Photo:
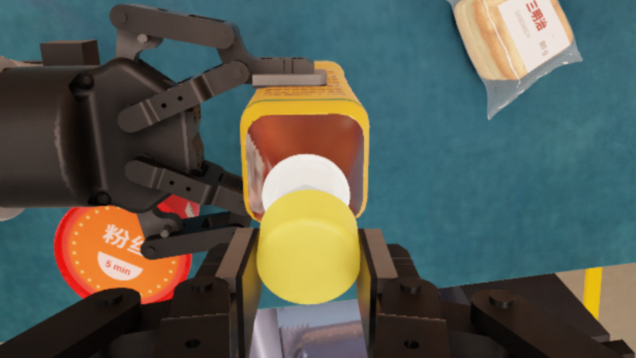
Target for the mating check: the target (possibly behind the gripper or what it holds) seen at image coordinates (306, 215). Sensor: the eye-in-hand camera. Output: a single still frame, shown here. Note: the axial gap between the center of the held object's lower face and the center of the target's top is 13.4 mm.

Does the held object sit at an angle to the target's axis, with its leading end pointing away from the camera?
No
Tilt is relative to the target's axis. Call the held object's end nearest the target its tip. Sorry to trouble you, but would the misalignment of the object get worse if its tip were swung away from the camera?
No
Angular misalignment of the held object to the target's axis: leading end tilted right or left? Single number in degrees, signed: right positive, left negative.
0
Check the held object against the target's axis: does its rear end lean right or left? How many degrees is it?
0 deg
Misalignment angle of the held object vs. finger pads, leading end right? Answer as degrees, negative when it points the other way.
-1
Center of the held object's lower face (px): (308, 232)
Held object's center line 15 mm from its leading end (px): (308, 260)
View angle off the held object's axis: 33 deg
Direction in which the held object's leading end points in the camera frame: [-0.01, -0.44, 0.90]
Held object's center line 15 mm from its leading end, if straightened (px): (309, 254)
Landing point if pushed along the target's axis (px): (308, 215)
